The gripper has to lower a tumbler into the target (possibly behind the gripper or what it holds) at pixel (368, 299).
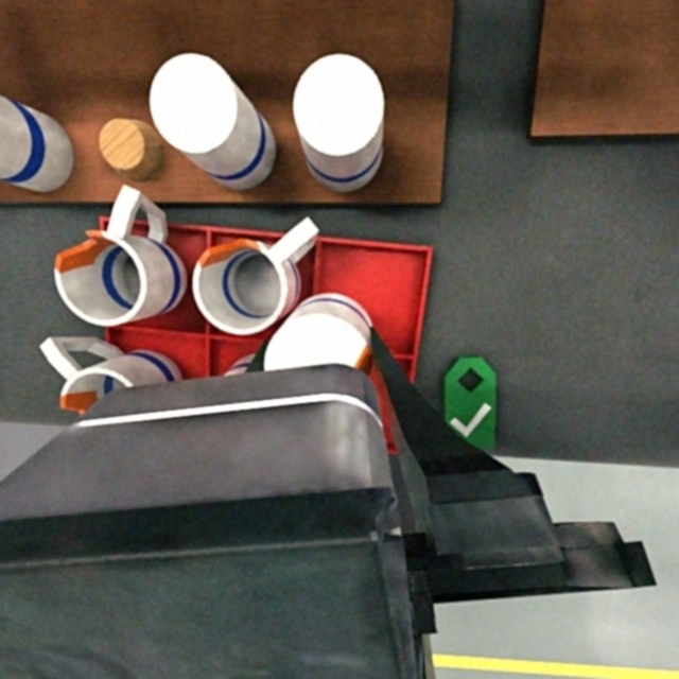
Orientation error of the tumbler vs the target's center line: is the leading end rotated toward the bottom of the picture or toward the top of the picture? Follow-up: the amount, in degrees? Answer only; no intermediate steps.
1° down

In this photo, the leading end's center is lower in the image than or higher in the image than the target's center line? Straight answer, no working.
lower

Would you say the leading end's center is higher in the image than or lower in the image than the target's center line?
lower

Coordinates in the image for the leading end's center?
(329, 337)

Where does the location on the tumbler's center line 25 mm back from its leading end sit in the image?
(326, 346)

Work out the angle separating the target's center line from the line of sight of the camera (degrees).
6

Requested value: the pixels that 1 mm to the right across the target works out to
1.4

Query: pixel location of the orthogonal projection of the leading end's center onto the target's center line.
(370, 307)

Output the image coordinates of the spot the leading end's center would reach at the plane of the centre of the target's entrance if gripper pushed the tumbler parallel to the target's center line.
(335, 324)

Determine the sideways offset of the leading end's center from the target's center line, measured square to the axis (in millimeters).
29.7
